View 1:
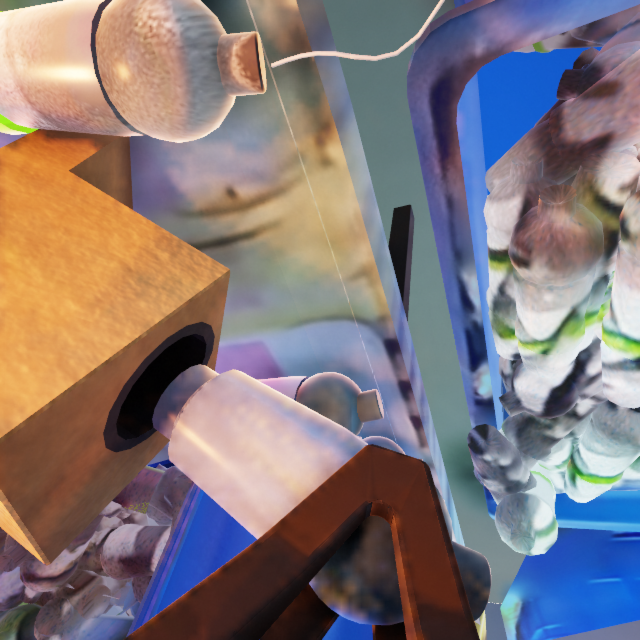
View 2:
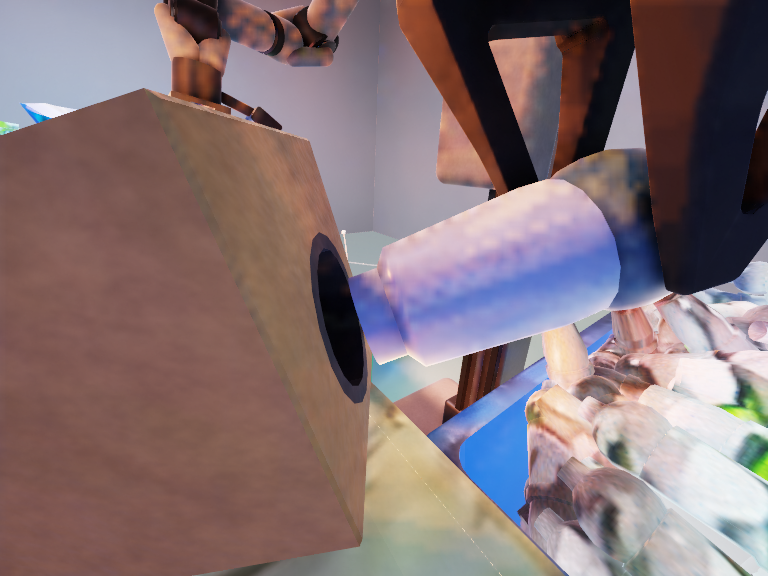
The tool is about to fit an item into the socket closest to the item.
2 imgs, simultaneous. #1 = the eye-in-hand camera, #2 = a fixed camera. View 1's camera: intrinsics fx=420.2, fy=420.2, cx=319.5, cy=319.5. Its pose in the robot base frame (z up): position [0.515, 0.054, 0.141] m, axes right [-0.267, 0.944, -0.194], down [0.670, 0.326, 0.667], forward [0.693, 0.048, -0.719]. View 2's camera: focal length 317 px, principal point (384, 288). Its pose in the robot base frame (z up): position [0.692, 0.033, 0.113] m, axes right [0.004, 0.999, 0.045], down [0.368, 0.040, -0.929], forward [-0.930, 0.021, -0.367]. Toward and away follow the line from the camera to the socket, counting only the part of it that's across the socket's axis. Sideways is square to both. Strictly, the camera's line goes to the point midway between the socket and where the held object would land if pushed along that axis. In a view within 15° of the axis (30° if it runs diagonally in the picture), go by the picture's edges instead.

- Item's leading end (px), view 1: (183, 398)
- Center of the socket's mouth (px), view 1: (165, 386)
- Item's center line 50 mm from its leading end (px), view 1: (330, 501)
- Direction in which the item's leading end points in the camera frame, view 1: [-0.84, -0.46, 0.30]
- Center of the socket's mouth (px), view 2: (343, 315)
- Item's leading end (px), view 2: (364, 320)
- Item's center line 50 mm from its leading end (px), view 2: (559, 249)
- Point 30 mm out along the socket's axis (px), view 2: (463, 286)
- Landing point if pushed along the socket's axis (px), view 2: (344, 325)
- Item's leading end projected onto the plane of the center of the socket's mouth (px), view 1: (169, 388)
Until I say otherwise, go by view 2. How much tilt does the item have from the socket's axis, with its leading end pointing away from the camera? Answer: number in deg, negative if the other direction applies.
-4.8
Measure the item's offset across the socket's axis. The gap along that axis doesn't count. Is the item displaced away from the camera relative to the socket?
No
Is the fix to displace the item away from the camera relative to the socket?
Yes
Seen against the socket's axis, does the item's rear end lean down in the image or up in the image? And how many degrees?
Up, 6.4°
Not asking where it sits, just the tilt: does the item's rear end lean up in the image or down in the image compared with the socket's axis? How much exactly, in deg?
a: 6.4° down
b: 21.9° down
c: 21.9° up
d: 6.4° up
d
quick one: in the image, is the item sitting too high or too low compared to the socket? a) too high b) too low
b
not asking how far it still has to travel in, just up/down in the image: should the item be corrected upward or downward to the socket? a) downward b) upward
b
